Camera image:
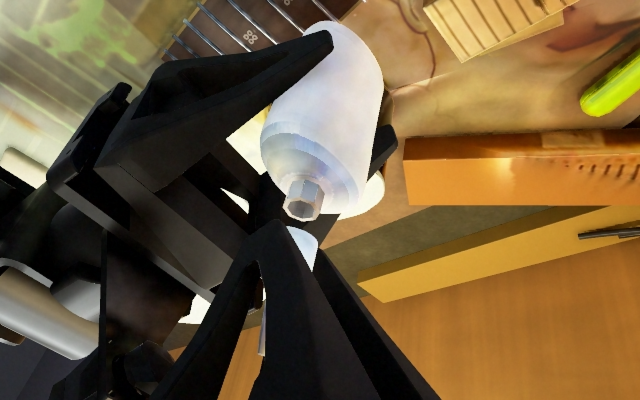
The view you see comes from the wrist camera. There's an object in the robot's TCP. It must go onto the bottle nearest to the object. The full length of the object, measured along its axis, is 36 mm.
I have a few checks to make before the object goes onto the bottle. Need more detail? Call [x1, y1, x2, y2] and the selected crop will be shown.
[170, 180, 390, 400]
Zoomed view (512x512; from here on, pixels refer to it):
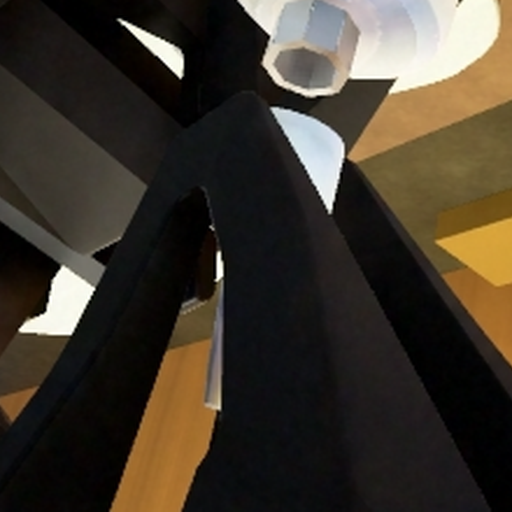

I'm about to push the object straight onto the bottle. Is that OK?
Not yet. Tilt the object's tail end 7° closer to the camera, pivoting on its leading end. Then guide it straight on.

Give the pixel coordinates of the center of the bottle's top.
x=305, y=69

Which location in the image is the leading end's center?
x=284, y=139

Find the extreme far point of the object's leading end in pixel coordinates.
x=276, y=164

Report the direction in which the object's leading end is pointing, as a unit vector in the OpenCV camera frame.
[0.20, -0.82, 0.53]

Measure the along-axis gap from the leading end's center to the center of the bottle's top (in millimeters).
12 mm

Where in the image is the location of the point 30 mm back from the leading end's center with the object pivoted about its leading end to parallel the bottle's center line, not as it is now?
x=220, y=349

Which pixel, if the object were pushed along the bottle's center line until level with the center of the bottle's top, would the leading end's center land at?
x=304, y=71

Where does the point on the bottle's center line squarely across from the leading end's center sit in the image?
x=285, y=136

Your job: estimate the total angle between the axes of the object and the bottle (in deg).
7°
